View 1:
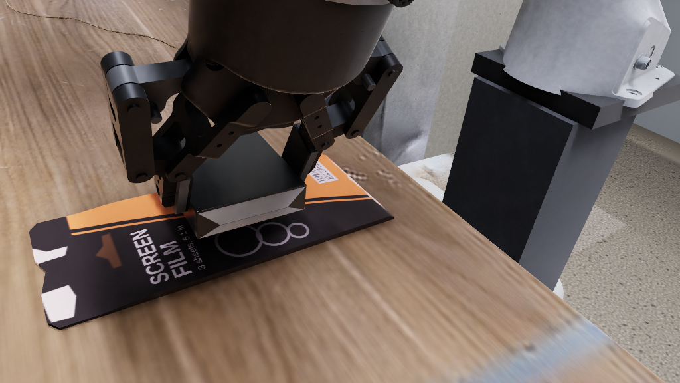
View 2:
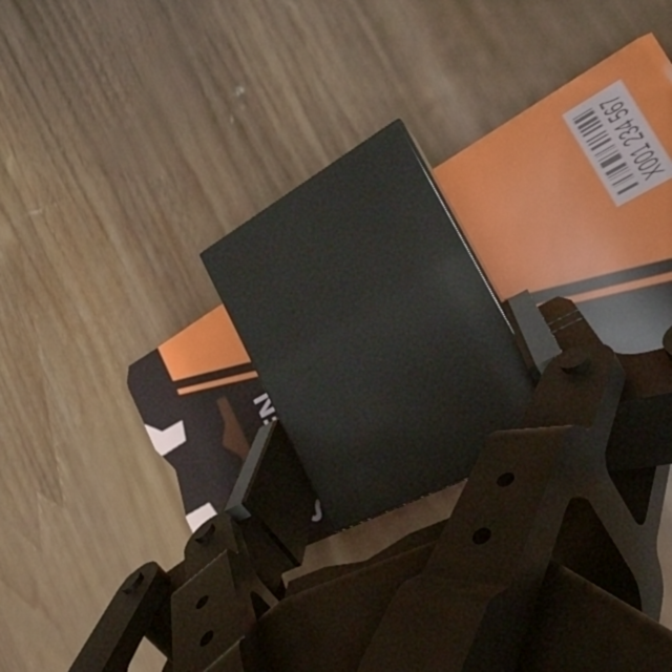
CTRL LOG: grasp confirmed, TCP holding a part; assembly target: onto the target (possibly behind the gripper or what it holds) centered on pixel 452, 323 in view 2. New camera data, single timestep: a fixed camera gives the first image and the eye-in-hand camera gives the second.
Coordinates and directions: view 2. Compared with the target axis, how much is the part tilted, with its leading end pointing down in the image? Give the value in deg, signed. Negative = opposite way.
-1
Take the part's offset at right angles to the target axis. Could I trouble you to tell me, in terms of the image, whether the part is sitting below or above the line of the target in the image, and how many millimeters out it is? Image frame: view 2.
Below, 2 mm
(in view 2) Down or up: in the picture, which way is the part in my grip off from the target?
down
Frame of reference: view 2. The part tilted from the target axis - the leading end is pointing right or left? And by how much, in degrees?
1° left
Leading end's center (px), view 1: (226, 184)
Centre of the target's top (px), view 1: (253, 207)
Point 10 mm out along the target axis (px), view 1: (253, 195)
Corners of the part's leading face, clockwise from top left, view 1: (153, 161), (247, 143), (305, 209), (197, 240)
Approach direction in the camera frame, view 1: [-0.10, 0.82, 0.56]
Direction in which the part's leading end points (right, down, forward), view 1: [-0.11, 0.82, 0.57]
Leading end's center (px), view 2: (383, 330)
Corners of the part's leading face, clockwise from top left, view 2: (230, 257), (414, 136), (570, 419), (355, 510)
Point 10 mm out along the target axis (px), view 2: (447, 324)
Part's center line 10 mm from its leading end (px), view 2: (374, 332)
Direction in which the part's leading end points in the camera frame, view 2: [0.34, -0.06, 0.94]
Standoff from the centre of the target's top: 19 mm
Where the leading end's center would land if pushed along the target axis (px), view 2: (399, 328)
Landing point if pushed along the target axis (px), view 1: (227, 208)
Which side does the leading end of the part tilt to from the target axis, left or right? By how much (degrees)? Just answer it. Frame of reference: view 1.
1° left
